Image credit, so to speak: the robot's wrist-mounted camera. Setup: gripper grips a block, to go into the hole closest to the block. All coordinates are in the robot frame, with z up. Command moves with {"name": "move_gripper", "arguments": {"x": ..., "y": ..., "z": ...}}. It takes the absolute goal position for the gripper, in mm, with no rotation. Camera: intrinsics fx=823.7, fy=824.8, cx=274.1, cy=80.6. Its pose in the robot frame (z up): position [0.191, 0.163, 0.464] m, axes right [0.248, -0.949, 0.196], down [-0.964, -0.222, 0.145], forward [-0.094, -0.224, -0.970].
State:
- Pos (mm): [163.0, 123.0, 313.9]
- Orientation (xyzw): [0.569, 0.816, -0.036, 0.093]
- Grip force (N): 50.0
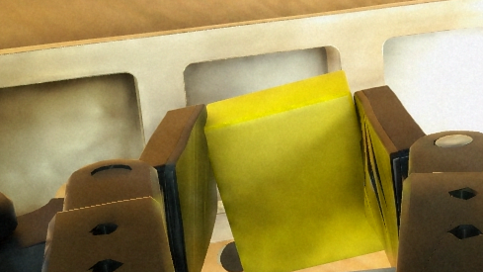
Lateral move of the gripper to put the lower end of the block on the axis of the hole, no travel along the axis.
{"name": "move_gripper", "arguments": {"x": 161.6, "y": 120.3, "z": 313.9}}
